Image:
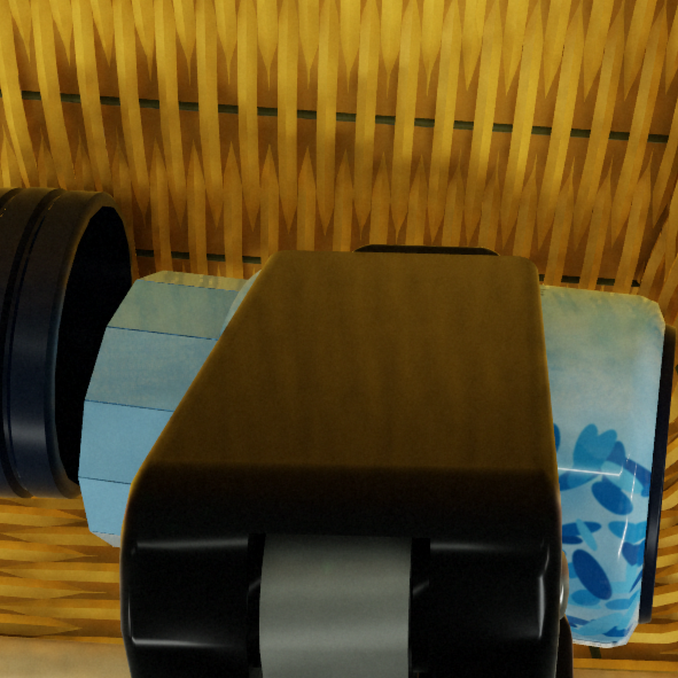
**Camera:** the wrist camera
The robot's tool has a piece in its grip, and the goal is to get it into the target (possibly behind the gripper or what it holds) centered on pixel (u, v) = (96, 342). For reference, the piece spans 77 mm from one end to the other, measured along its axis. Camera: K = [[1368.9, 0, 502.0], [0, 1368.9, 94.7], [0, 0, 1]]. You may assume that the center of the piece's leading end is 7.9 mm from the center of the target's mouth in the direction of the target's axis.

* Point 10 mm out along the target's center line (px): [163, 346]
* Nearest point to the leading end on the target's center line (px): [149, 345]
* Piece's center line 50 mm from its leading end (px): [473, 447]
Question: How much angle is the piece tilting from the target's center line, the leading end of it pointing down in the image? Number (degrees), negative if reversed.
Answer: -4
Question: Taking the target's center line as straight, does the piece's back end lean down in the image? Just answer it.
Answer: Yes
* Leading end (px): [139, 405]
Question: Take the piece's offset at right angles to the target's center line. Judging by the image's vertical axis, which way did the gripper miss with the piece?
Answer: Down
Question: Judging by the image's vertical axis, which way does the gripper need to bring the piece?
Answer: Up
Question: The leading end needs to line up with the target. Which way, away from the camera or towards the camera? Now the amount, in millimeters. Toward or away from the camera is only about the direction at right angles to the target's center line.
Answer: Away, 2.7 mm
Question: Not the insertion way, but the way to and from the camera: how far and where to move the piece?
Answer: 2.7 mm farther from the camera
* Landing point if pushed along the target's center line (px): [85, 402]
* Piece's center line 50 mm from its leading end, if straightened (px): [478, 421]
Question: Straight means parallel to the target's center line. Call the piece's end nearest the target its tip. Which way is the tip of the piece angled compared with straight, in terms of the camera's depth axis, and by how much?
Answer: Away from the camera, 9°
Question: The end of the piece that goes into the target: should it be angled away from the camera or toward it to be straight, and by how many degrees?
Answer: Toward the camera, 9°
